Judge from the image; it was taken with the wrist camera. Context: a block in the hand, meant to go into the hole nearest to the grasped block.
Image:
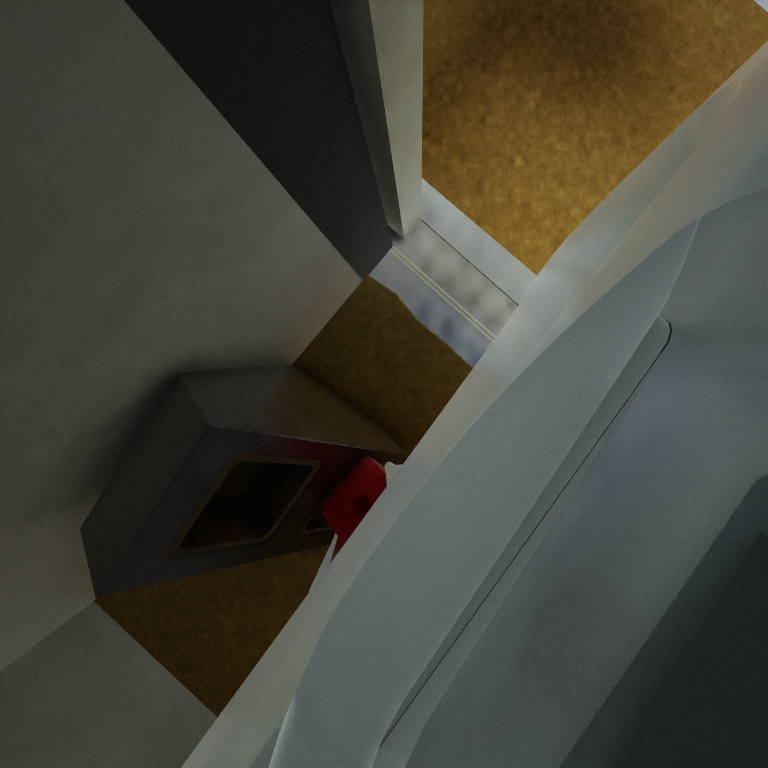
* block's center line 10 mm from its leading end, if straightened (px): [371, 503]
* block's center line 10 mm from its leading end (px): [370, 502]
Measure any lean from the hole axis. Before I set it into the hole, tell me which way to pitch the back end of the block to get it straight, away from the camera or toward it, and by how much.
Away from the camera by 9.4°
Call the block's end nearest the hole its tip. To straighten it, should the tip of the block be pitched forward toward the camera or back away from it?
The tip should be pitched forward toward the camera.
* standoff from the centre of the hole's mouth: 5.0 mm
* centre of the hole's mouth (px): [349, 498]
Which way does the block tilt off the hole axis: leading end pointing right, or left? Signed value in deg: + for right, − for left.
+1.3
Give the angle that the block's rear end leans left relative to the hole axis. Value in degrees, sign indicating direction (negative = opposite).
+1.3
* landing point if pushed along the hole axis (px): [352, 482]
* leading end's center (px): [358, 488]
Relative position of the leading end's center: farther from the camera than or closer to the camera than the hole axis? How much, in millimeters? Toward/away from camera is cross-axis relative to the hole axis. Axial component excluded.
11.8 mm closer
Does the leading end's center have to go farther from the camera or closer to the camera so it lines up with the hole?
farther
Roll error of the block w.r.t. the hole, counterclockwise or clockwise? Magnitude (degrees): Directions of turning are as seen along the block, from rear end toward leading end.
12.7° clockwise
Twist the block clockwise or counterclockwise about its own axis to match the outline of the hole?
counterclockwise
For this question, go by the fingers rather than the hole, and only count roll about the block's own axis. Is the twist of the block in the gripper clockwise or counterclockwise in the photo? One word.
clockwise
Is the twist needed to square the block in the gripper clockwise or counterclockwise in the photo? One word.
counterclockwise
